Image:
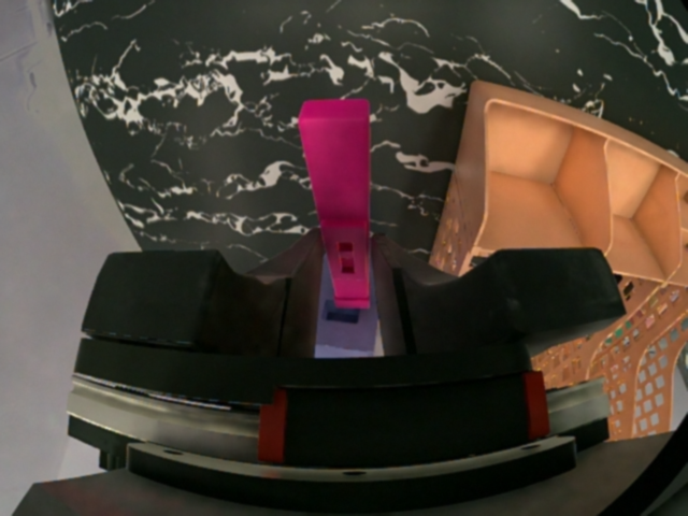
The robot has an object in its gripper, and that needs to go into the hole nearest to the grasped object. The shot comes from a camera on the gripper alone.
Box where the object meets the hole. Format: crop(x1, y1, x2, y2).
crop(230, 150, 440, 360)
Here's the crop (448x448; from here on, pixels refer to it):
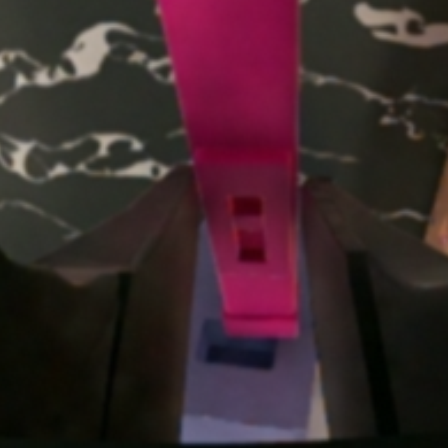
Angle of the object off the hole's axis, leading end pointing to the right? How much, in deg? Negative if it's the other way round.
1
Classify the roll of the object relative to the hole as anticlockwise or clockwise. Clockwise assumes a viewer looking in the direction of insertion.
Anticlockwise
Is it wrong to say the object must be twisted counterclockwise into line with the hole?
Yes
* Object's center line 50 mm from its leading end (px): (256,248)
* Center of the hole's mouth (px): (237,343)
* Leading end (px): (262,317)
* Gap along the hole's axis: 8.6 mm
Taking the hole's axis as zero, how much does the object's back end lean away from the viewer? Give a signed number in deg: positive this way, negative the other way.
-13
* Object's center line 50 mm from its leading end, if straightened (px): (258,214)
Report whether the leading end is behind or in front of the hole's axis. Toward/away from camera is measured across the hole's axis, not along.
Behind
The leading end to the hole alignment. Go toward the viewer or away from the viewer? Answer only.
Toward
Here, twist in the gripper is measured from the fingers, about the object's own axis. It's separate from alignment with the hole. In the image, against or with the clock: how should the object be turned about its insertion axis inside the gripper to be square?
against the clock
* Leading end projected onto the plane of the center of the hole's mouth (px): (263,331)
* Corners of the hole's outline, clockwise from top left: (204,317), (280,326), (272,370), (193,360)
